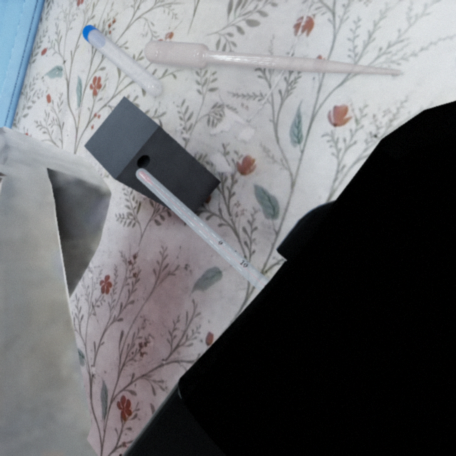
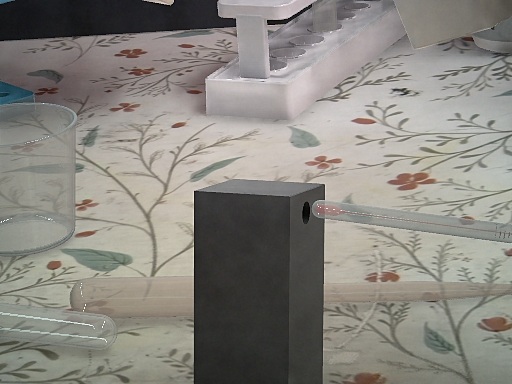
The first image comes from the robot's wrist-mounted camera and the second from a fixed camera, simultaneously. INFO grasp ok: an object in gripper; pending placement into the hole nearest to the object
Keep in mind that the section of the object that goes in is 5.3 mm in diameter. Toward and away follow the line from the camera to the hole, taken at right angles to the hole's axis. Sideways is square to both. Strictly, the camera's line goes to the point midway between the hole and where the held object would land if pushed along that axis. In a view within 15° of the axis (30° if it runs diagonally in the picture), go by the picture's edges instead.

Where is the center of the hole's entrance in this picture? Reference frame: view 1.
(143, 161)

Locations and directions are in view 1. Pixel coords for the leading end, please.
(138, 171)

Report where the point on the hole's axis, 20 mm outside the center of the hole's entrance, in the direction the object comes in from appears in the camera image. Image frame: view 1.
(168, 185)

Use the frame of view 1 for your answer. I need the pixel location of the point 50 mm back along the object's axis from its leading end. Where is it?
(213, 239)

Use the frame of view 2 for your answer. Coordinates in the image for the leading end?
(312, 207)

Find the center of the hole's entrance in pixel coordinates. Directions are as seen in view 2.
(306, 212)

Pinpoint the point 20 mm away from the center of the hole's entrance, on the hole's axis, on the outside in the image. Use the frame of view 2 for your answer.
(371, 216)

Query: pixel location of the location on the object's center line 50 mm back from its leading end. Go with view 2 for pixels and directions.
(480, 230)

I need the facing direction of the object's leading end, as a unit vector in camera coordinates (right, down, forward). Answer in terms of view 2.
[-0.94, -0.12, 0.32]

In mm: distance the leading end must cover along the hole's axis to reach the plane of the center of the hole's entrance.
3.4 mm

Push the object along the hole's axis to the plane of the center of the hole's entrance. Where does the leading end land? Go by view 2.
(301, 207)

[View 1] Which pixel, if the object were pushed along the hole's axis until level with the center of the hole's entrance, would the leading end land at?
(134, 167)

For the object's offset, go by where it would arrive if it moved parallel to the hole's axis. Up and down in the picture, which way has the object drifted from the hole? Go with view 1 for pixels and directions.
Down

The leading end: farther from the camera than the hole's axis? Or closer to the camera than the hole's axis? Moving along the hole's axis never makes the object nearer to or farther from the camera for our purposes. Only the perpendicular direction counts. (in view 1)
closer

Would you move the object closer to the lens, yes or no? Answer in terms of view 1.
No

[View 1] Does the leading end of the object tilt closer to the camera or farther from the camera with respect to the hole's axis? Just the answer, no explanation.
closer

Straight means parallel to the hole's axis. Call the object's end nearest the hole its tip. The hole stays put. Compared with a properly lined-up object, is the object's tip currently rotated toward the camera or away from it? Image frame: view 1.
The tip is rotated 4° toward the camera.

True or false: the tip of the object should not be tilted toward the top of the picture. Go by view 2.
True

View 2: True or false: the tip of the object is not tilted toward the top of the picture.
False
